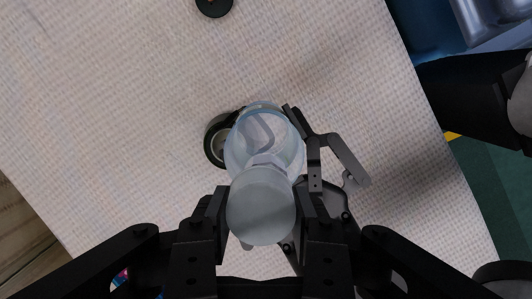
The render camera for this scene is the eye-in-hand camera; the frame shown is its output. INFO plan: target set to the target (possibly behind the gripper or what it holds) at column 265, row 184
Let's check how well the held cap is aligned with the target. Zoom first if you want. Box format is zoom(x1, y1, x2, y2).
zoom(210, 130, 320, 240)
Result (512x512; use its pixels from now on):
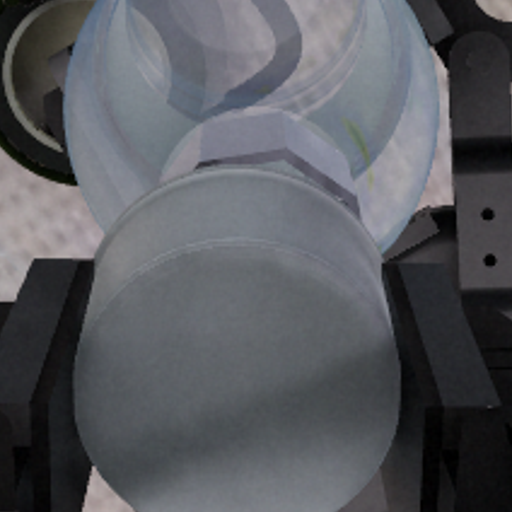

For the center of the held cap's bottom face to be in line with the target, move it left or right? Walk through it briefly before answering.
Leading end at (238, 310), target at (259, 255)
Gap along the axis ≈ 13.1 mm
Pushed straight on, it lands at (238, 267)
Its miss has a component of 22.1 px left
Scale that way ≈ 8.36 px/mm
Offset = 22.1 / 8.36 = 2.6 mm
Answer: right

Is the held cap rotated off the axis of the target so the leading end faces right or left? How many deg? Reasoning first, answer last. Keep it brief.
Leading end at (238, 310)
20 mm back along its center line: (237, 392)
If it were straight, that would be at (238, 390)
The difference has a component of 1.0 px left
At about 10.31 px/mm, that's 1.0 / 10.31 = 0.1 mm
Its tail end leans asin(0.1 / 20) = 0° that way
Answer: 0°

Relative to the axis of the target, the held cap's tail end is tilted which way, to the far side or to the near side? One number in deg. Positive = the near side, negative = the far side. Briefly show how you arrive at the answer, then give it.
If it were straight, the held cap would be seen about 23° from end-on
It's seen about 23° from end-on
Its tail end leans 23 - 23 = 0°
Answer: 0

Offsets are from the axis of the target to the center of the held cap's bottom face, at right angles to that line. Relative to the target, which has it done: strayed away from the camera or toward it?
away

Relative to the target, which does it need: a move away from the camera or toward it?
toward

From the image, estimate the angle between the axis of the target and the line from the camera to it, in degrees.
20°

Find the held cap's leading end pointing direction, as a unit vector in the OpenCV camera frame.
[-0.01, -0.25, 0.97]
